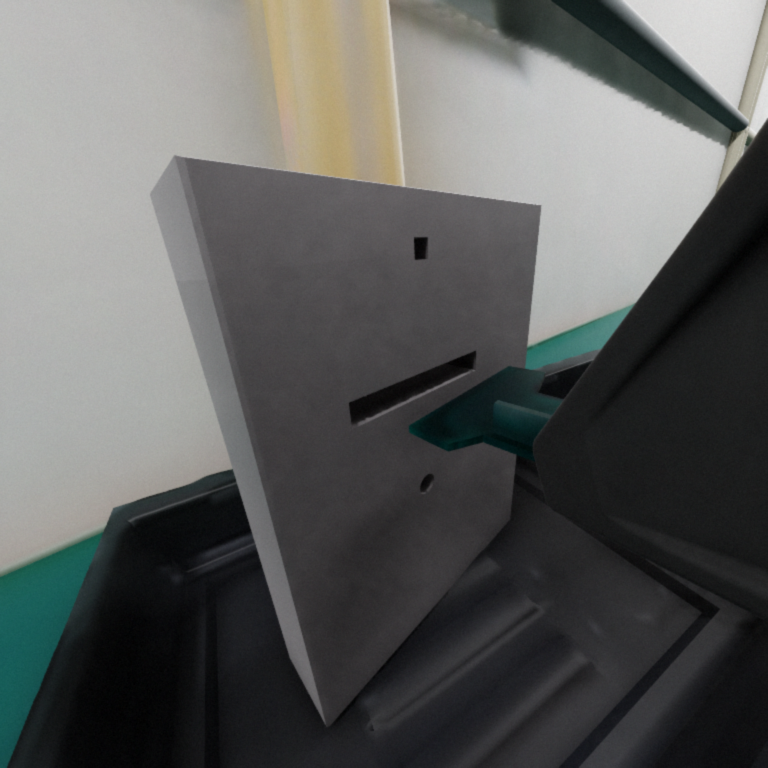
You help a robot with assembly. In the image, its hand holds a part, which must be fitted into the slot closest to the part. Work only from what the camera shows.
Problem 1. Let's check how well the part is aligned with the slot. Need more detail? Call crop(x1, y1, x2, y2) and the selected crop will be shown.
crop(250, 200, 600, 550)
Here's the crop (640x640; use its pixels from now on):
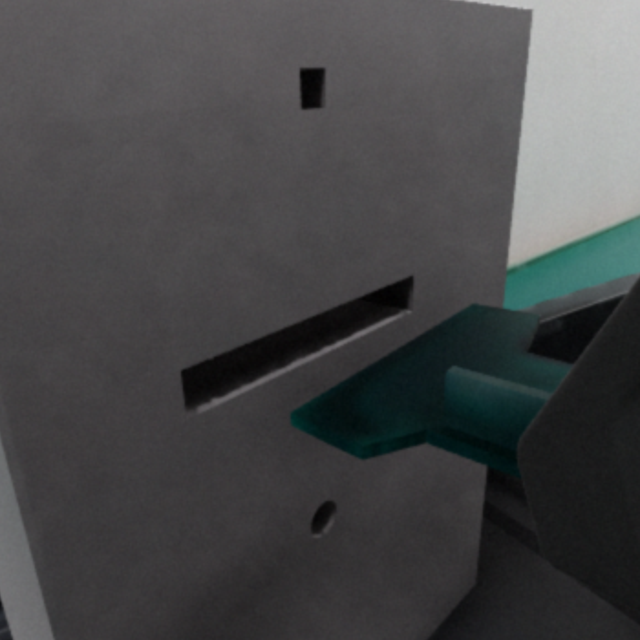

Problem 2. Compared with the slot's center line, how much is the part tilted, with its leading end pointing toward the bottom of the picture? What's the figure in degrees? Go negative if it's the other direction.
-1

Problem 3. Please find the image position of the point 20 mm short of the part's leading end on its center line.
(521, 393)

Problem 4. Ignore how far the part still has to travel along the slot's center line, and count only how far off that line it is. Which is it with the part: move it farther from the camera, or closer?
Move it closer to the camera, 8.3 mm.

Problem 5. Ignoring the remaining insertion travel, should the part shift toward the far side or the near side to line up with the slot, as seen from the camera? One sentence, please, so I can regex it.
It should shift toward the near side.

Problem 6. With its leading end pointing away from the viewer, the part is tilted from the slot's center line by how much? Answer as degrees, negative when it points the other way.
-1

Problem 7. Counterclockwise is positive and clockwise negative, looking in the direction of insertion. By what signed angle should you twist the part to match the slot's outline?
-3°

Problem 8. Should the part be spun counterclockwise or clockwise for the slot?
Clockwise

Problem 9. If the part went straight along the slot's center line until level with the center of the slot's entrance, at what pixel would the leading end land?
(349, 341)

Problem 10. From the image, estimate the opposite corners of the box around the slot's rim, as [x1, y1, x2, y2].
[180, 274, 414, 419]

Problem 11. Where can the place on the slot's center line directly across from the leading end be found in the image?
(363, 348)

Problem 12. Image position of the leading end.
(392, 354)

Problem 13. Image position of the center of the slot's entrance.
(319, 335)

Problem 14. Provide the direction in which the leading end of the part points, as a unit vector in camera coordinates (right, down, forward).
[-0.68, -0.24, 0.69]

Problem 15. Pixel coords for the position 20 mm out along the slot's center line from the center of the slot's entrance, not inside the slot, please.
(434, 368)

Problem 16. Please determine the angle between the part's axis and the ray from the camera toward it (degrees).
60 degrees

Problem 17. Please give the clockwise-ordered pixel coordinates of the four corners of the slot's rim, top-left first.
(180, 370), (414, 274), (412, 311), (186, 419)
